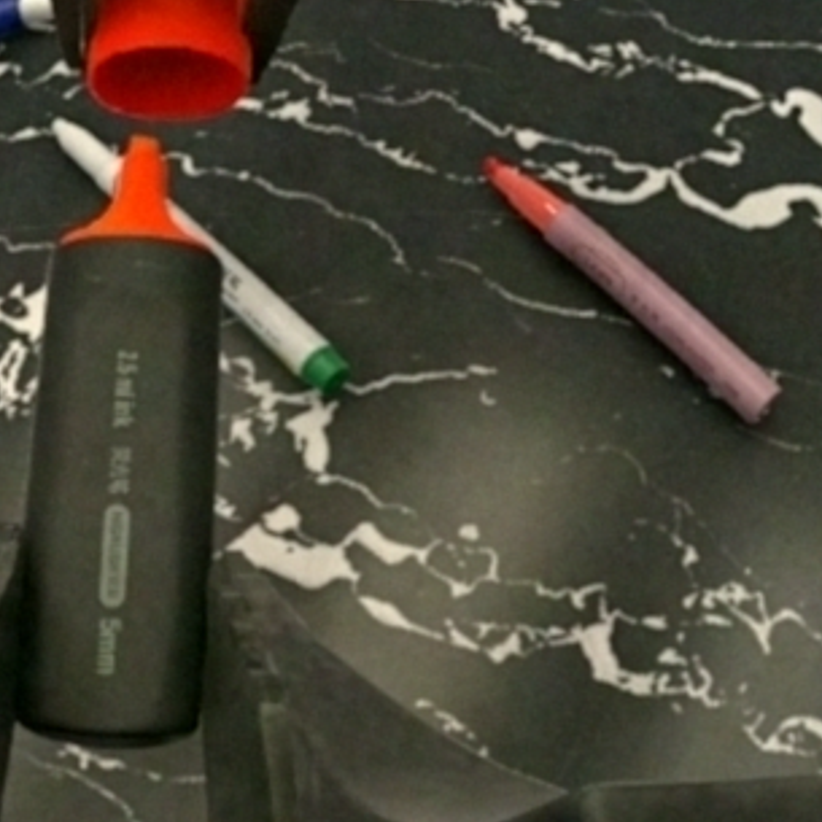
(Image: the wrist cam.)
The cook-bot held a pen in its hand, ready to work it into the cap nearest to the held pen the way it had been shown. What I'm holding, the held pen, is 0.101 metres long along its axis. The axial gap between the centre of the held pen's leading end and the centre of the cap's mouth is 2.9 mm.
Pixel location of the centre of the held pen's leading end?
(145, 136)
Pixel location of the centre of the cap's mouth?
(168, 83)
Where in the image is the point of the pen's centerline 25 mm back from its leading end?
(136, 253)
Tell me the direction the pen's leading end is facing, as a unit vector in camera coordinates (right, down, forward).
[0.05, -0.91, 0.42]
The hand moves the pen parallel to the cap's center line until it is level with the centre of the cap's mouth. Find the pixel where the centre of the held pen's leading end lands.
(146, 125)
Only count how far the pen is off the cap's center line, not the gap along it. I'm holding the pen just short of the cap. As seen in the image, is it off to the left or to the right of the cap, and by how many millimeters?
To the left, 3 mm
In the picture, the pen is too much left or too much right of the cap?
Too much left
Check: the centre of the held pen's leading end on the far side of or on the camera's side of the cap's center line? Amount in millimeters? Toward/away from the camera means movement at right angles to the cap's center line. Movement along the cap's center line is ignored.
10 mm to the far side
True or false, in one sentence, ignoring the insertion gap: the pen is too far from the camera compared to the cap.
True, it is too far from the camera.
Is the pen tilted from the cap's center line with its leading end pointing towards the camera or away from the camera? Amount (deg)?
5° towards
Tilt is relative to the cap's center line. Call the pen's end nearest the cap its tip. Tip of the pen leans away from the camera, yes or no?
No
